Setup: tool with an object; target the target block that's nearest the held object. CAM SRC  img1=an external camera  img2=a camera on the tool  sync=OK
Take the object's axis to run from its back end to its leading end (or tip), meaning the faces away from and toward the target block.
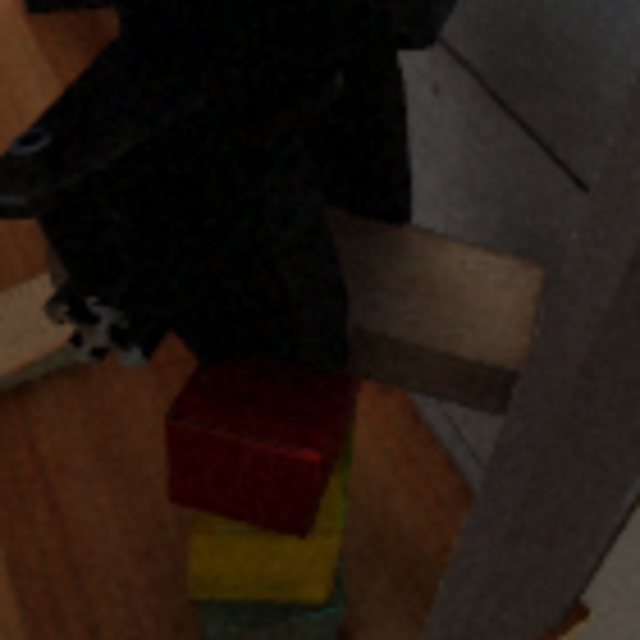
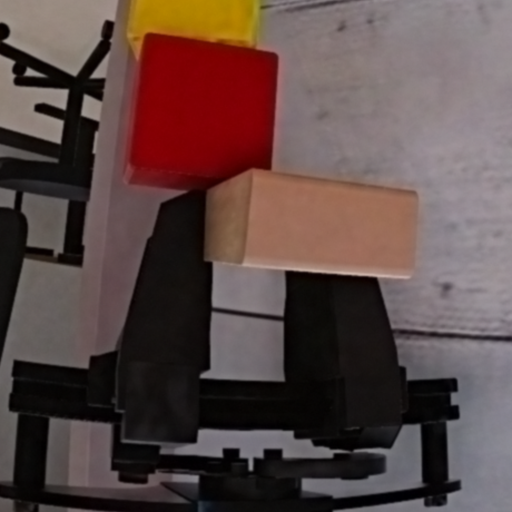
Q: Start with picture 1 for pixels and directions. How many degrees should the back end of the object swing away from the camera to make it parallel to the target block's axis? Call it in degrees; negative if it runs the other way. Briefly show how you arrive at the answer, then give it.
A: Leading end at (310,299)
10 mm back along its center line: (314,266)
If it were straight, that would be at (314,266)
The difference has a component of 0.6 px towards the camera
At about 3.81 px/mm, that's 0.6 / 3.81 = 0.2 mm
Its back end leans asin(0.2 / 10) = 1° that way, so its leading end points away from the camera
=> 1
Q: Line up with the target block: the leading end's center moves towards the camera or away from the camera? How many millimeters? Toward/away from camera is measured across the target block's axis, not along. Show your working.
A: Picture 1: leading end at (310,299), target block at (276,370)
Picture 2: leading end at (258,201), target block at (189,184)
Let g be the gap along the axis, d the offset away from picture 1's camera, and s the offset to the right in picture 1
s ≈ 5.0 mm
In picture 1 it looks 13.8 mm out along the axis: 0.58 g + 0.81 d - 0.02 s = 13.8
In picture 2 it looks 2.5 mm out along the axis: 0.99 g - 0.02 d + 0.13 s = 2.5
Solving: g = 2.2 mm, d = 15.6 mm
=> 15.6 mm towards
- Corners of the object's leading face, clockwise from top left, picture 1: (134,193), (531,308), (510,420), (50,289)
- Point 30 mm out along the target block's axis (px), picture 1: (286,260)
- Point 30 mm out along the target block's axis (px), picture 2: (177,318)
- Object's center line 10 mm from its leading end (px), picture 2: (254,244)
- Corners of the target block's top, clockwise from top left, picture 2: (127,167), (272,184), (237,197), (121,183)
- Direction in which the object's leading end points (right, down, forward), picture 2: [0.10, -0.98, 0.18]
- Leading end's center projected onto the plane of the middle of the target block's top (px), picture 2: (259,192)
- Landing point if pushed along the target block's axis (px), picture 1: (309,306)
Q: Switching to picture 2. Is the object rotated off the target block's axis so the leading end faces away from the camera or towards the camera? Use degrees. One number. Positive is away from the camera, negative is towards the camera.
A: 0
